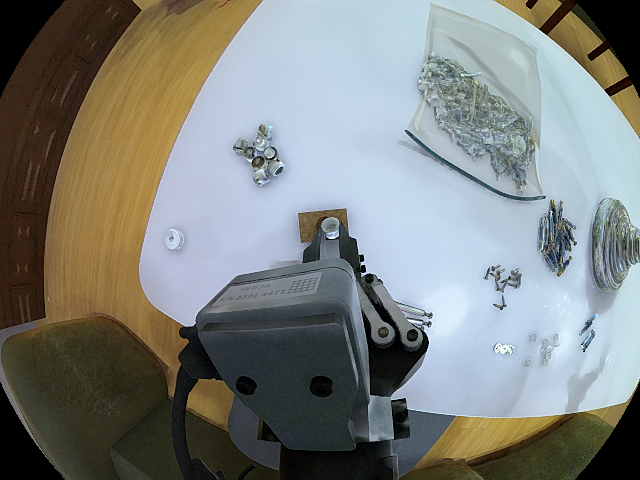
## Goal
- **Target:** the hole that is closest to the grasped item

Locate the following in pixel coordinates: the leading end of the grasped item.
(333, 232)
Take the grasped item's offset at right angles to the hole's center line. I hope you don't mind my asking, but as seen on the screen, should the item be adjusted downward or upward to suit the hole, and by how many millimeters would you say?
Upward, 6.4 mm
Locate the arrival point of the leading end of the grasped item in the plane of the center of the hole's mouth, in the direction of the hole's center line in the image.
(333, 232)
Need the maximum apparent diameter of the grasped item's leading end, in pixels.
17
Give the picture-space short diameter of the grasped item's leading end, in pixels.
14
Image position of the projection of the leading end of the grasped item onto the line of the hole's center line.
(324, 224)
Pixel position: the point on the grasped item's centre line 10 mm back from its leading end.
(330, 225)
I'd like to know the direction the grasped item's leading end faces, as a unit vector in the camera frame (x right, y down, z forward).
[0.25, 0.52, 0.82]
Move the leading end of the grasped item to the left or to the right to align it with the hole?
left
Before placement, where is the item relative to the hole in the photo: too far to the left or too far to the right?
It's too far to the right.
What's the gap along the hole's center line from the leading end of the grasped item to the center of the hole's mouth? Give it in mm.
Can't tell exactly when looking along the axis: roughly 7 to 29 mm. A look from the side would help.
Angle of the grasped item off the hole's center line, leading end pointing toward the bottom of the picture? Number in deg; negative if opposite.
32.0
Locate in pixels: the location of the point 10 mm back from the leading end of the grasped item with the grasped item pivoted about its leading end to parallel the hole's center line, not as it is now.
(332, 232)
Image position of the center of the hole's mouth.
(325, 225)
